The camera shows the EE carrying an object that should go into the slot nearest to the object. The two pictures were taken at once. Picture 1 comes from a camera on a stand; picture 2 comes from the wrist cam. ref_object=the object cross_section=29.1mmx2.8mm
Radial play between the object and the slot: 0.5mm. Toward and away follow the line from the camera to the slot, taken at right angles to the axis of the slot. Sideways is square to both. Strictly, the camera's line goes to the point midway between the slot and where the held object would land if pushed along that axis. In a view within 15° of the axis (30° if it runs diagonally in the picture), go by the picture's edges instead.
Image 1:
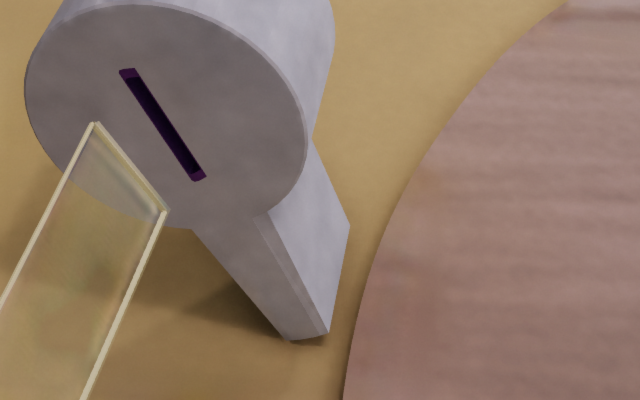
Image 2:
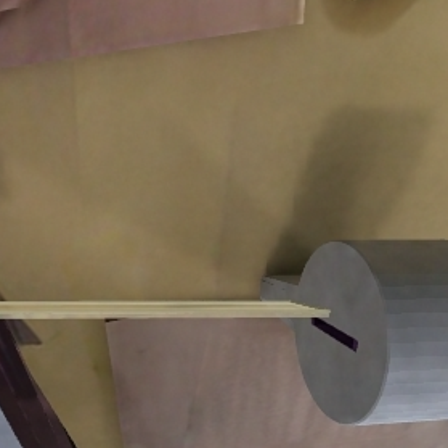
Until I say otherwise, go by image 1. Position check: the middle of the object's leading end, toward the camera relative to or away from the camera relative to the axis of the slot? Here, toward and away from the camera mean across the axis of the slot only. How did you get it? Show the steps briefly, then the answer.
Image 1: leading end at [132, 163], slot at [164, 126]
Image 2: leading end at [312, 308], slot at [331, 331]
Let g be the gap along the axis, d the offset away from image 1's camera, and s the offset to the right in image 1
s ≈ -3.4 mm
In image 1 it looks 10.8 mm out along the axis: 0.68 g + 0.73 d + 0.01 s = 10.8
In image 2 it looks -8.9 mm across the axis (down is positive): -0.92 d + 0.4 s = -8.9
Solving: g = 7.1 mm, d = 8.2 mm
So: Away
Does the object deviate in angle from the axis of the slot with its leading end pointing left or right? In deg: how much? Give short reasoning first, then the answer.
Leading end at [132, 163]
50 mm back along its center line: [55, 324]
If it were straight, that would be at [62, 325]
The difference has a component of 6.5 px left
At about 5.05 px/mm, that's 6.5 / 5.05 = 1.3 mm
Its tail end leans asin(1.3 / 50) = 1° that way, so its leading end points right
So: Right, 1°
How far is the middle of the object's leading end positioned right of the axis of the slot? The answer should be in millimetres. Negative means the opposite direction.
-3.4
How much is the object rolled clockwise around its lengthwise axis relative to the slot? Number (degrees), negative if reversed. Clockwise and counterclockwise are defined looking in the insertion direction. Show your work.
Across its leading end, its midline runs from [94, 119] to [168, 204]
Matched to the slot, that would run from [100, 117] to [162, 206]
So it's rolled about 7° counterclockwise
So: -7
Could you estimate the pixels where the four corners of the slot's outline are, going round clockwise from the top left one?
[124, 79], [138, 75], [201, 171], [188, 174]
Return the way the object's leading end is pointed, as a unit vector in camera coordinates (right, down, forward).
[0.19, -0.67, 0.72]
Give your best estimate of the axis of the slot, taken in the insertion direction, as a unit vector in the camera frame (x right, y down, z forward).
[0.16, -0.68, 0.72]
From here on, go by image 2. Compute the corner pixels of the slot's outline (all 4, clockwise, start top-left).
[314, 315], [353, 339], [352, 349], [313, 324]
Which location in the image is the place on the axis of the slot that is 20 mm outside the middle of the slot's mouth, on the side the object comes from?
[281, 333]
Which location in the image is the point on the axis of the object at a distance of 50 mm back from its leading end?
[181, 308]
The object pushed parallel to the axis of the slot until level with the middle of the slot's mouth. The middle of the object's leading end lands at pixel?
[330, 307]
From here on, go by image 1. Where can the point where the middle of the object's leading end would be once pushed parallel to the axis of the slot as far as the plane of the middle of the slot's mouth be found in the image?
[141, 143]
